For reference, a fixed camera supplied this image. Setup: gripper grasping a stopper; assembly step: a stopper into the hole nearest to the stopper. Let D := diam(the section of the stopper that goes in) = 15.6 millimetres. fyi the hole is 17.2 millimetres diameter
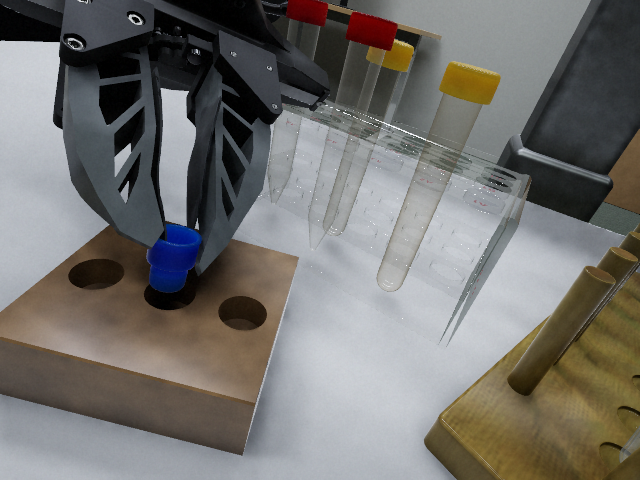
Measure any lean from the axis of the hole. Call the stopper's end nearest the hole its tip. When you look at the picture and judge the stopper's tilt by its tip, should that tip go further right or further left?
The tip should go further right.
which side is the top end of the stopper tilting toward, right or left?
right
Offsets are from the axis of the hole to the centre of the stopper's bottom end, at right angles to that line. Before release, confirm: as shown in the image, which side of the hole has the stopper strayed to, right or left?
Left
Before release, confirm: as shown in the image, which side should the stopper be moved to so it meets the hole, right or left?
Right
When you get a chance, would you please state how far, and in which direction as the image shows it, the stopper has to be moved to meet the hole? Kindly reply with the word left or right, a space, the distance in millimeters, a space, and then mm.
right 1.5 mm
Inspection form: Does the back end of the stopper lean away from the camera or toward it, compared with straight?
The back end leans 9° away from the camera.
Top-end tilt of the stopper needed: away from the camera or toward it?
The top end needs tilting 9° toward the camera.
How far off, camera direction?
1.0 mm too close to the camera.
